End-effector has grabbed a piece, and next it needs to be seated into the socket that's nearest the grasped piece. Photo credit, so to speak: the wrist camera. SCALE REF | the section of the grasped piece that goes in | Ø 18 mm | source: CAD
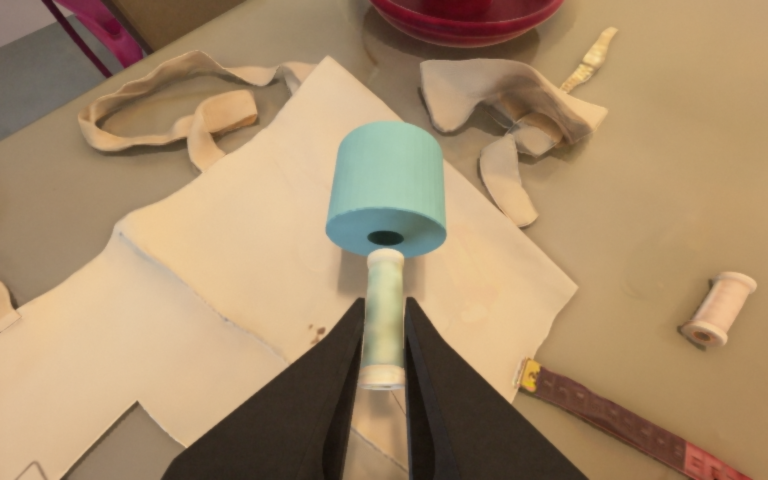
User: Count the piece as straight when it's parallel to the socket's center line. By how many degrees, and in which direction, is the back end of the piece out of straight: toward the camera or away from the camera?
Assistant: 12°, toward the camera
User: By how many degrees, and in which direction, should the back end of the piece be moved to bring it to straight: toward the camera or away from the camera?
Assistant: 12°, away from the camera
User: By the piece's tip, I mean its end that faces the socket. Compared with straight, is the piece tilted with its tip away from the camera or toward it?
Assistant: It's tilted with its tip away from the camera.
